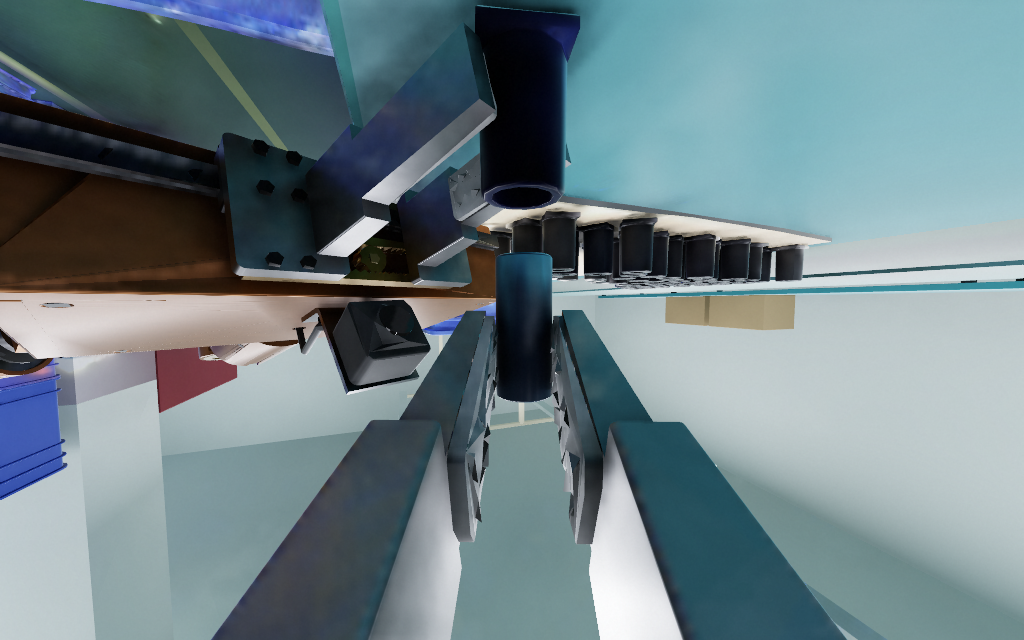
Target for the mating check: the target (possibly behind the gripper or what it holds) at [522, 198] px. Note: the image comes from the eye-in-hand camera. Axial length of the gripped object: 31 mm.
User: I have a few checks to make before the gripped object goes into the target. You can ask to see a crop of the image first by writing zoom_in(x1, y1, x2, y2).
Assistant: zoom_in(380, 100, 710, 430)
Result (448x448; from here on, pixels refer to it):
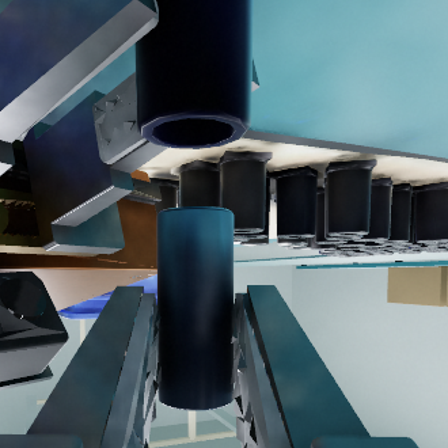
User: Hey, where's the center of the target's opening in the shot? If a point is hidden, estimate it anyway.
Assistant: (193, 133)
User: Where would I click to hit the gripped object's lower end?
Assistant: (195, 212)
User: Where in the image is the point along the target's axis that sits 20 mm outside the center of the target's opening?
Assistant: (193, 252)
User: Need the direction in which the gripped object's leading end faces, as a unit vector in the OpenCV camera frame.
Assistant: [0.00, -1.00, -0.04]
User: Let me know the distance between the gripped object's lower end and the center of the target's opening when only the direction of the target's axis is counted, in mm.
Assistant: 13.7 mm
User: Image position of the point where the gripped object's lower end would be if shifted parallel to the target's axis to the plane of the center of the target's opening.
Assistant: (195, 126)
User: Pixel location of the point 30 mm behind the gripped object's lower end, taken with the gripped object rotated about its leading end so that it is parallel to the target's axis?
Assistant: (195, 393)
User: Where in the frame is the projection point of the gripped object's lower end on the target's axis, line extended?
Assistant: (193, 215)
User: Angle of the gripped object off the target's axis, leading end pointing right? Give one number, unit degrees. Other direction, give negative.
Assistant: 0
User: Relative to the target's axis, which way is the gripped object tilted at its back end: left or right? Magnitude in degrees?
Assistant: 0 degrees
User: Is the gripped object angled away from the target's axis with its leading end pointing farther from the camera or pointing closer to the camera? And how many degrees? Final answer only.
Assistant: Farther, 1 degree
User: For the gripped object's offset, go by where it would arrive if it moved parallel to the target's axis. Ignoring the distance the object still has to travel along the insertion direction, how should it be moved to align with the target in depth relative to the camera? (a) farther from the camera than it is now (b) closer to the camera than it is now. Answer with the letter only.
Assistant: a
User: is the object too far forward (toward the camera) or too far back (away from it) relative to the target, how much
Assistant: too far forward, 3.5 mm
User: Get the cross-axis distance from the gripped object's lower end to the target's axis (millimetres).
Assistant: 3.5 mm
